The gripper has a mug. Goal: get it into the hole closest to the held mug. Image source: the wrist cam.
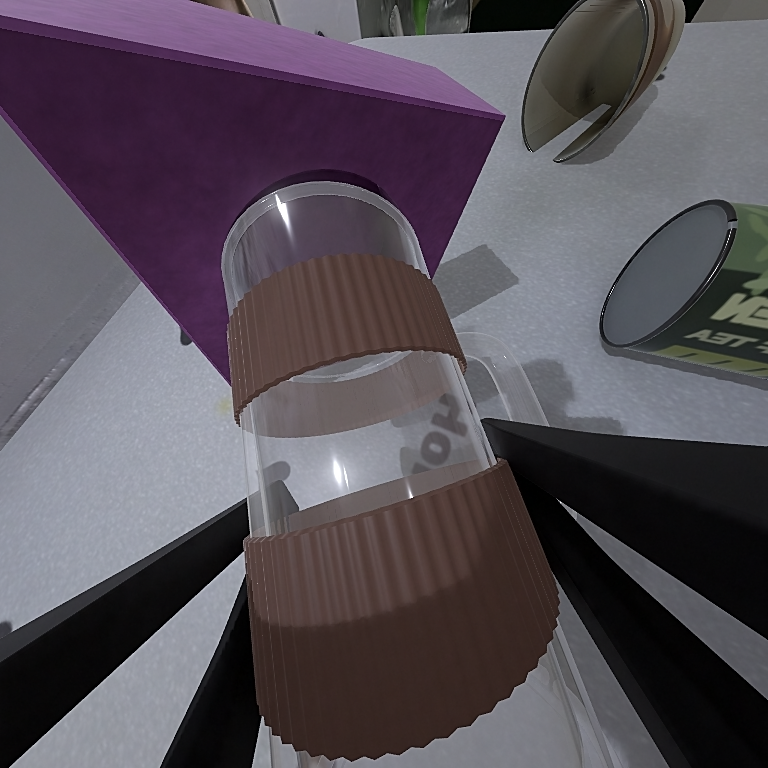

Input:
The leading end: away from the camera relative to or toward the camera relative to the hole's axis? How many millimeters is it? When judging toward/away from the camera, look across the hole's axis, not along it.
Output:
Toward, 5.2 mm
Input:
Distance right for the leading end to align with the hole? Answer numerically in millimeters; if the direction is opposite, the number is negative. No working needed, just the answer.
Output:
0.0
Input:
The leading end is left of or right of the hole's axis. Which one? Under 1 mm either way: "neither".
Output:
neither
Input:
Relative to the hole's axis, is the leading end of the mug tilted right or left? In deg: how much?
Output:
Right, 11°
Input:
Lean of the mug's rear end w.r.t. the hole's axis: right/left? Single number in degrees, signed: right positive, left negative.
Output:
-11
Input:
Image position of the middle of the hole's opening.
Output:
(330, 284)
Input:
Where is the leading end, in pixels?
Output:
(333, 289)
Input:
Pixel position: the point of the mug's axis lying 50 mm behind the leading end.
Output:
(362, 407)
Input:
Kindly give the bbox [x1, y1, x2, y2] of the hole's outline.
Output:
[221, 169, 409, 343]
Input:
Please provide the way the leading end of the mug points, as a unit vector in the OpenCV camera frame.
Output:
[-0.26, -0.90, 0.34]
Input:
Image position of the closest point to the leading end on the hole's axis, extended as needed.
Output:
(337, 297)
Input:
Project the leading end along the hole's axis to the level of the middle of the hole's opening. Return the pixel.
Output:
(325, 274)
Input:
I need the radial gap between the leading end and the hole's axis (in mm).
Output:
5.2 mm
